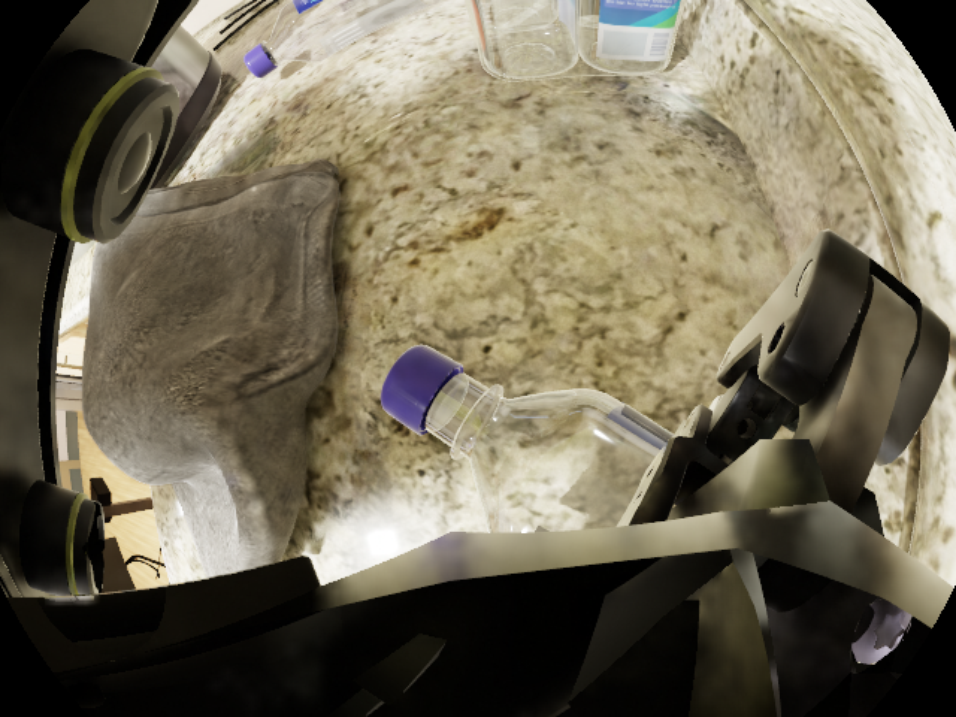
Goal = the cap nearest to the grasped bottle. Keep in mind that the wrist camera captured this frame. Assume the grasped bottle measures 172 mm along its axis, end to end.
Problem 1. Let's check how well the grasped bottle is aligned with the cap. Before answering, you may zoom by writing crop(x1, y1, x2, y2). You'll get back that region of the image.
crop(330, 280, 640, 590)
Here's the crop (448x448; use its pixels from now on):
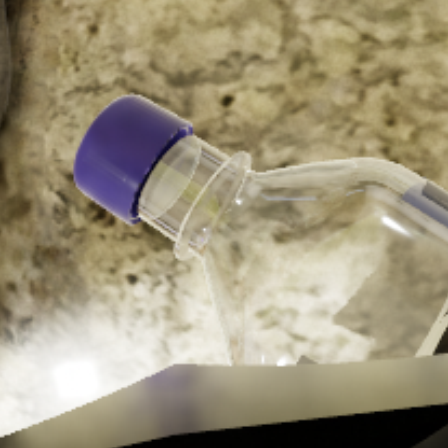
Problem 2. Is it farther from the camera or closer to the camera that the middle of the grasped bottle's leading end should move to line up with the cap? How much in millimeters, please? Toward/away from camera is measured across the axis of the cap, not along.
Can't tell exactly from this view: somewhere between 7.0 mm closer and 4.0 mm farther. A closer look or another angle would help.
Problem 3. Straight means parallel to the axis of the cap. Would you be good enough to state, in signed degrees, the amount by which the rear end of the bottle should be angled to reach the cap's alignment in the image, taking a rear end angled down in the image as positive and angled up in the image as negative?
-2.1°
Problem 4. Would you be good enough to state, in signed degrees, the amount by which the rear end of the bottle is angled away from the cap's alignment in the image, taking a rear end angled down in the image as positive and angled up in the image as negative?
+2.1°
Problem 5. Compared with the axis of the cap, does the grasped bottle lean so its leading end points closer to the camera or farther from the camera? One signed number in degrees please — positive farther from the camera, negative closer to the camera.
6.5
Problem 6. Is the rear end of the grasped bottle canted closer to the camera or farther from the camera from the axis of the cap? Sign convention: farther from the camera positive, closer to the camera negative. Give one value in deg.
-6.5
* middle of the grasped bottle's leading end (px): (169, 177)
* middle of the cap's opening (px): (162, 175)
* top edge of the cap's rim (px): (190, 128)
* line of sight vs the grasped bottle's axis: 71.1 deg
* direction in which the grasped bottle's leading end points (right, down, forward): [-0.82, -0.48, 0.32]
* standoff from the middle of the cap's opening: 2.4 mm
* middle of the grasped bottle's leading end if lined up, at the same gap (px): (169, 179)
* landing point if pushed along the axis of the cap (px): (161, 173)
